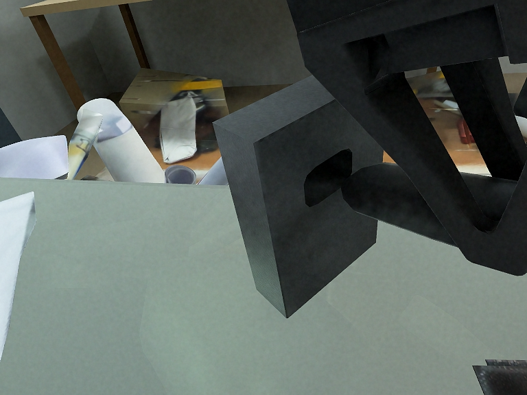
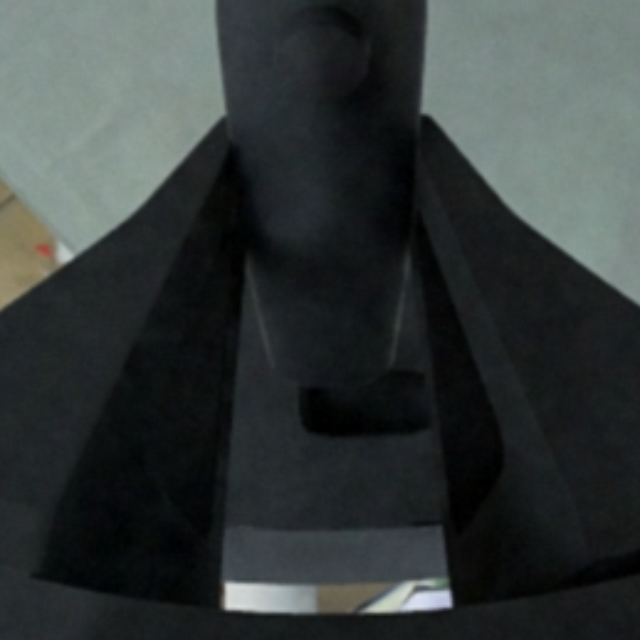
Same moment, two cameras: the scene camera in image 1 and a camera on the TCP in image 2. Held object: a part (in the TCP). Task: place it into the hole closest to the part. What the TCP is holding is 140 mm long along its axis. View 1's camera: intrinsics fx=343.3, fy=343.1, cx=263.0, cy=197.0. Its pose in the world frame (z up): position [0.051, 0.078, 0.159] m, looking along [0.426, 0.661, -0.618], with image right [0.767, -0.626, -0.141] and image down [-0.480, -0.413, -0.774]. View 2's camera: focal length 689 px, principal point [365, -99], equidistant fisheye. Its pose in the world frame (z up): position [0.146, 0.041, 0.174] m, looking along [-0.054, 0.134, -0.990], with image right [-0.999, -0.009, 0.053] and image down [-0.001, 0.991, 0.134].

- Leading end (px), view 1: [355, 183]
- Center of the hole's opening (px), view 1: [329, 177]
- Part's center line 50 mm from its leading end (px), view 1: [481, 213]
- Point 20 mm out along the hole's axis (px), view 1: [368, 196]
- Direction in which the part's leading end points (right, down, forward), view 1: [-0.58, -0.22, 0.79]
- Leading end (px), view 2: [331, 367]
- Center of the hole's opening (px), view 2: [368, 402]
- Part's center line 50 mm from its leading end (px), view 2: [327, 216]
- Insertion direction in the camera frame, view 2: [-0.01, 0.99, 0.13]
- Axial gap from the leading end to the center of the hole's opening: 8 mm
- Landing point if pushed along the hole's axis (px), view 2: [332, 391]
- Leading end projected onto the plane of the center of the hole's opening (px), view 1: [341, 176]

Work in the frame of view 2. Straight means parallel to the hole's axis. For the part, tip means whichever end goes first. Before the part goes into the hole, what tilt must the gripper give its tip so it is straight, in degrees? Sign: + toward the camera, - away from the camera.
+13.5°

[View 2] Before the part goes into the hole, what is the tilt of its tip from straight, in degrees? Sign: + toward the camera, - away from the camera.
-13.5°

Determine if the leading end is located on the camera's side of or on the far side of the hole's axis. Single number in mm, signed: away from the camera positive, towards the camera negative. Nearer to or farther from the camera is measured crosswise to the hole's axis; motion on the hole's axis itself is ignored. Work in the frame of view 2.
+3

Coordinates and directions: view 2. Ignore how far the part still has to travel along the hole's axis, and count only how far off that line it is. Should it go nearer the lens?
Yes

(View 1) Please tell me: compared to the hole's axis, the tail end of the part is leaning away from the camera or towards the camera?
Towards

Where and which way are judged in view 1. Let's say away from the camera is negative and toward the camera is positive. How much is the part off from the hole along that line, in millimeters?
-8 mm

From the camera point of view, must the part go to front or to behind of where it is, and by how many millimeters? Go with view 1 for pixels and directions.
To front, 8 mm

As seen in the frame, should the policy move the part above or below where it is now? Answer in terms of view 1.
Below

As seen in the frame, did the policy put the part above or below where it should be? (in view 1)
Above
